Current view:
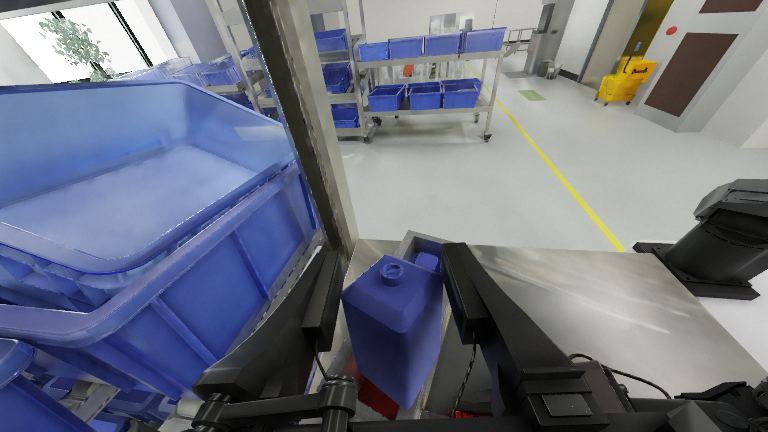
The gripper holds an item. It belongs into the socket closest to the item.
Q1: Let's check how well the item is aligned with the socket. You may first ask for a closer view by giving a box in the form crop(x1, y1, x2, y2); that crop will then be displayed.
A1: crop(250, 152, 530, 432)
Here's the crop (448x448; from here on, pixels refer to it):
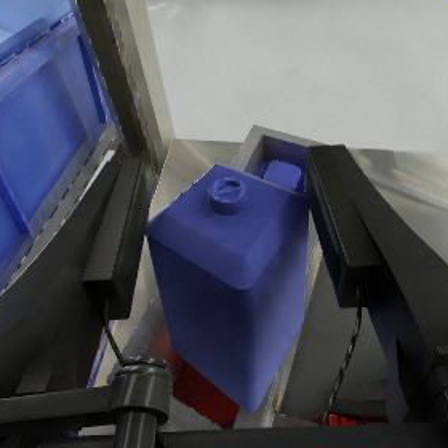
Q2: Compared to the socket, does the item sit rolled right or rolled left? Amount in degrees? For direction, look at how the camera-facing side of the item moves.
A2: Left, 10 degrees
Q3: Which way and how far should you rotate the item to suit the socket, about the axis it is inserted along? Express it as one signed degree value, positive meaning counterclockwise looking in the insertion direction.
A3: +10°
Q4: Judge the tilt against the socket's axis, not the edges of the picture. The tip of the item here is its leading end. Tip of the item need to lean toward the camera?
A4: No
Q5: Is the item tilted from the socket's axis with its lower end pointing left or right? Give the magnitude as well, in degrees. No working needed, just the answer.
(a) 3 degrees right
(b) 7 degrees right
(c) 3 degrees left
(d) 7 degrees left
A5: c
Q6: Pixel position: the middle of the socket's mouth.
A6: x=206, y=340
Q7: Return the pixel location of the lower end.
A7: x=238, y=330
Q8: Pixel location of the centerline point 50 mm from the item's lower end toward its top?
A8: x=231, y=248
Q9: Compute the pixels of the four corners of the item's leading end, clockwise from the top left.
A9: x=227, y=269, x=306, y=316, x=253, y=418, x=166, y=345
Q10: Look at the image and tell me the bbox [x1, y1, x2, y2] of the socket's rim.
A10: [135, 271, 272, 433]
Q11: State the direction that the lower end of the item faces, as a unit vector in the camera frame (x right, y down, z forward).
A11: [0.08, 0.89, 0.45]
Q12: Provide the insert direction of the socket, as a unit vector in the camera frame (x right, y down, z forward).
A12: [0.08, 0.77, 0.64]
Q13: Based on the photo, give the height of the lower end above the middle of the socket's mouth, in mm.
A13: 10 mm
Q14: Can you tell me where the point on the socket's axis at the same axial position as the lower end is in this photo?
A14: x=204, y=332
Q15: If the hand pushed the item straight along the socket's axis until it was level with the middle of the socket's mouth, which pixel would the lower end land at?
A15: x=239, y=338
